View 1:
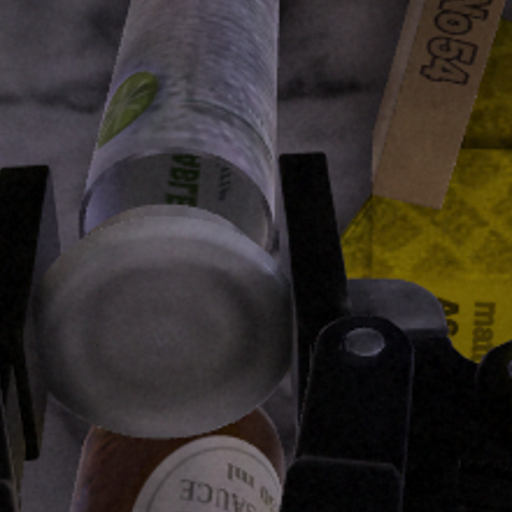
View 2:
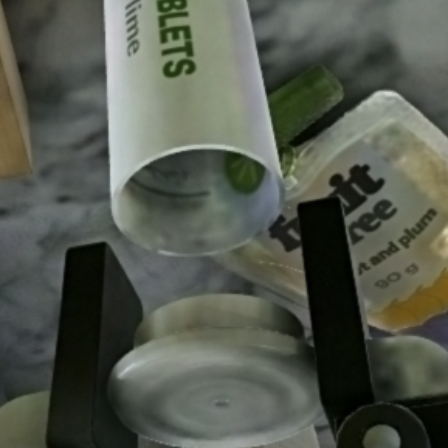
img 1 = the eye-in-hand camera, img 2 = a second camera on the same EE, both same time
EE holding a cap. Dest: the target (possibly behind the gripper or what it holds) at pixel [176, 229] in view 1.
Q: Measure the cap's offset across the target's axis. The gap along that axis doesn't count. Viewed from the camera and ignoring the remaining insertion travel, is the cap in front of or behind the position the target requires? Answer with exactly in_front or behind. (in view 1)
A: in_front

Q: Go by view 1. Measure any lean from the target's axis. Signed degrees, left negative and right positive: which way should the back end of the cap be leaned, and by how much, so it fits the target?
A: -4°
